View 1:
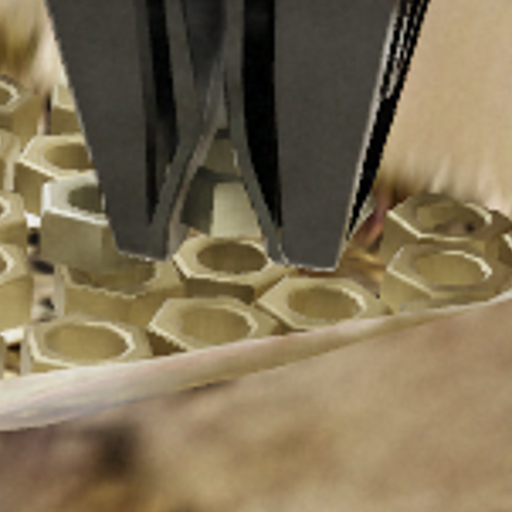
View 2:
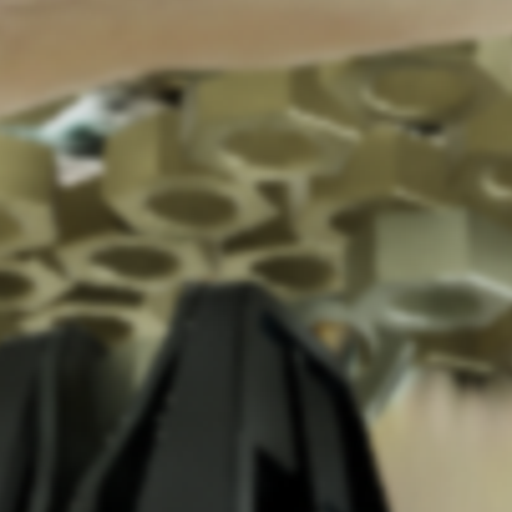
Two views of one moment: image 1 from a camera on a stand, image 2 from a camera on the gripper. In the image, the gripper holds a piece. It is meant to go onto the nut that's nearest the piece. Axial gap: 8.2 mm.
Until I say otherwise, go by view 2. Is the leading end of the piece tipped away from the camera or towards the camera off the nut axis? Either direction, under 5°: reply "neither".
neither
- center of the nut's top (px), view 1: (214, 322)
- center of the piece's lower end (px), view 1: (228, 208)
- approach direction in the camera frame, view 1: [-0.04, 0.81, 0.59]
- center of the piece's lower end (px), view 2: (180, 367)
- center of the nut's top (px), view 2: (190, 210)
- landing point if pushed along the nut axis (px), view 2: (185, 209)
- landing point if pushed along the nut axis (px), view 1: (215, 325)
